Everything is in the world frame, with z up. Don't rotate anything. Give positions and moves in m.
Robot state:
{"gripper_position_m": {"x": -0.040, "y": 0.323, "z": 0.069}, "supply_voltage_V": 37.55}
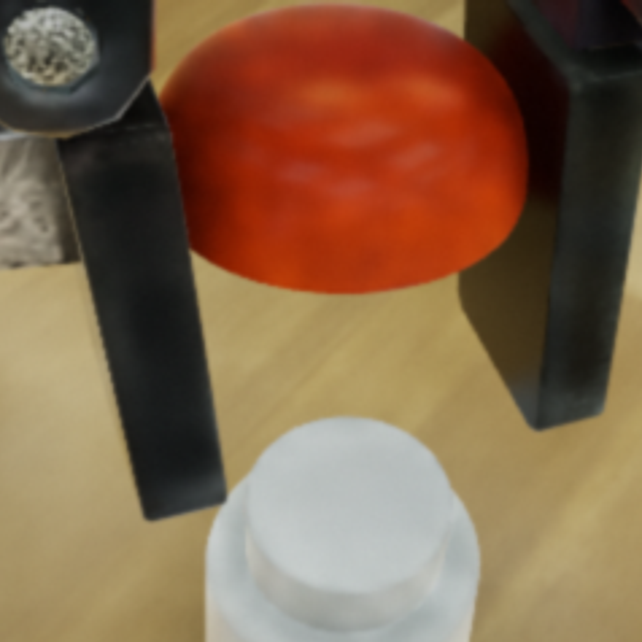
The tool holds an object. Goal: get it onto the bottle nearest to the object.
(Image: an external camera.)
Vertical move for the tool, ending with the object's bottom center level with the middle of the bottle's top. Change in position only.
{"x": 0.000, "y": 0.000, "z": -0.039}
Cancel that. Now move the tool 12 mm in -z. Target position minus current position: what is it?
{"x": 0.000, "y": 0.000, "z": -0.012}
